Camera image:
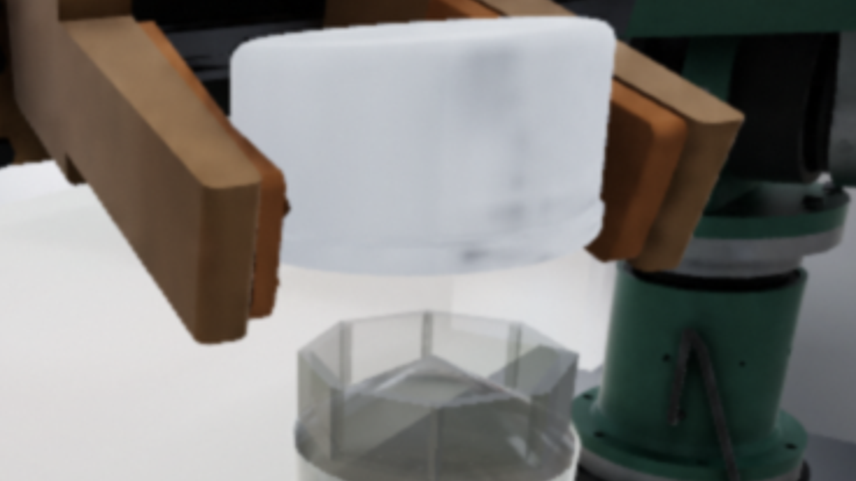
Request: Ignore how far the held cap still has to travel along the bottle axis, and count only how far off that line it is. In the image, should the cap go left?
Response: No
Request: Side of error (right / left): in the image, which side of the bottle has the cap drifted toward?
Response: Left
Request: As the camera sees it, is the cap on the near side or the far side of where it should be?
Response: the near side
